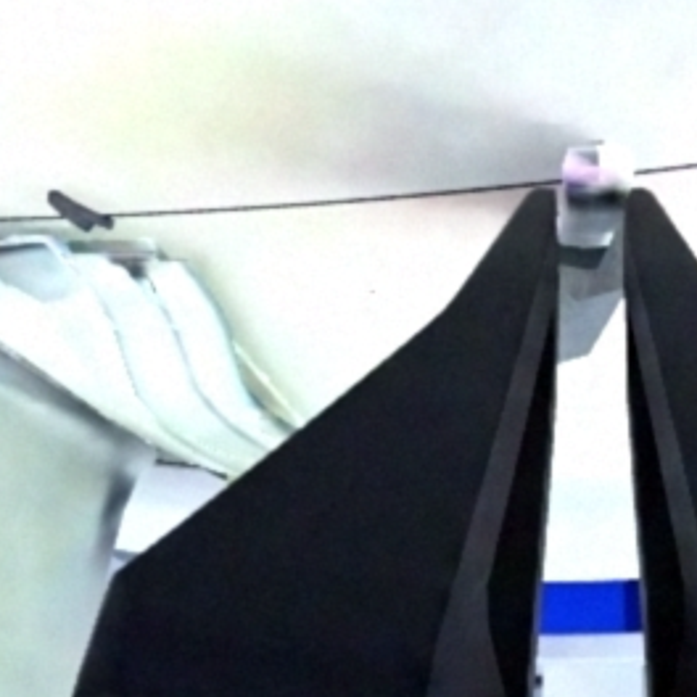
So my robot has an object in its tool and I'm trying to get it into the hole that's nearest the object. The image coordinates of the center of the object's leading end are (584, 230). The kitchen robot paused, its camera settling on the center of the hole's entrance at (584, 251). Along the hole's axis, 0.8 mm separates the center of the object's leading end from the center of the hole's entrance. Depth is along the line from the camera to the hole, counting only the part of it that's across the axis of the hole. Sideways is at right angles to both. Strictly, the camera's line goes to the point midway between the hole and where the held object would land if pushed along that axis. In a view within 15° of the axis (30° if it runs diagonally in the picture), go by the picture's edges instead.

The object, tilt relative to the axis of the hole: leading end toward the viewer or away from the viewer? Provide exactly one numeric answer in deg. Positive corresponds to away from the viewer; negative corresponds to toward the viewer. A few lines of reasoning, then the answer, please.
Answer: Leading end at (584, 230)
20 mm back along its center line: (594, 183)
If it were straight, that would be at (619, 147)
The difference has a component of 38.6 px toward the viewer
At about 7.08 px/mm, that's 38.6 / 7.08 = 5.5 mm
Its rear end leans asin(5.5 / 20) = 16° that way, so its leading end points away from the viewer
Answer: 16
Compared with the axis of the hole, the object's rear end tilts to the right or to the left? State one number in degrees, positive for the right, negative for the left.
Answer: -3
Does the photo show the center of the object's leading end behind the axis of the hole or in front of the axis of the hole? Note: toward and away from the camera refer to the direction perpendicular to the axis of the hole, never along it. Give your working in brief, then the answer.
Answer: Leading end at (584, 230), hole at (584, 251)
Gap along the axis ≈ 0.8 mm
Pushed straight in, it lands at (583, 233)
Its miss has a component of 16.2 px away from the viewer
Scale that way ≈ 6.43 px/mm
Offset = 16.2 / 6.43 = 2.5 mm
Answer: behind
